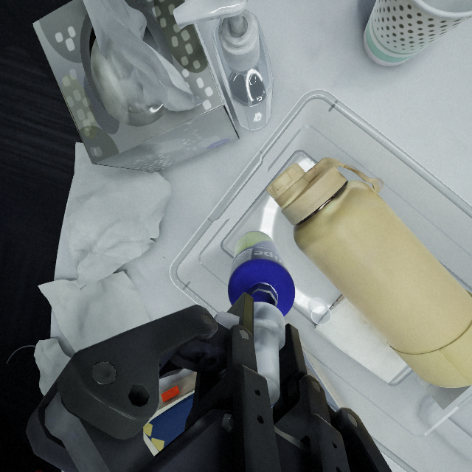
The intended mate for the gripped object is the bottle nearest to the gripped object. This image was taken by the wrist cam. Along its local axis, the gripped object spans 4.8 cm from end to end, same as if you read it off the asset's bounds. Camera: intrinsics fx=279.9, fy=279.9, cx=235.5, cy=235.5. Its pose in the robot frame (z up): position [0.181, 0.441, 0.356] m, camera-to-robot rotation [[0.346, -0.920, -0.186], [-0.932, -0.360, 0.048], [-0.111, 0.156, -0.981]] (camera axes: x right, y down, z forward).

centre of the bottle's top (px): x=261, y=304
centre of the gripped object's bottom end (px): x=260, y=321
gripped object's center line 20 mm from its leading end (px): x=258, y=345
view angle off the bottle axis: 23 deg
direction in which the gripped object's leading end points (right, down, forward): [0.14, -0.36, 0.92]
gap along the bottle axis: 25.8 mm
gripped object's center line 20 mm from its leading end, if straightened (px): x=260, y=338
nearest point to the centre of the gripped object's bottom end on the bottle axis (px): x=260, y=321
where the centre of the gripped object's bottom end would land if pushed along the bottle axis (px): x=261, y=304
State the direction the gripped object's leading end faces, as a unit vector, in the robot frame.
[0.20, 0.05, -0.98]
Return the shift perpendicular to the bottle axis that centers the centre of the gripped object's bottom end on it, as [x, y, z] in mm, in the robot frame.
[-0.3, 0.4, 0.0]
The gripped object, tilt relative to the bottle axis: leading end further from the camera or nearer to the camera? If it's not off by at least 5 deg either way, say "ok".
nearer
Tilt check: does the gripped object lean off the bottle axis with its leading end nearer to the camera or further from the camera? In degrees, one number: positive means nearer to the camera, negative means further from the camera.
12
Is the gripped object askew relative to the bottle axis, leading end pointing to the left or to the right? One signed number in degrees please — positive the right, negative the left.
1
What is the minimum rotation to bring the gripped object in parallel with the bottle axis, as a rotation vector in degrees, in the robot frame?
[-3, 12, 0]
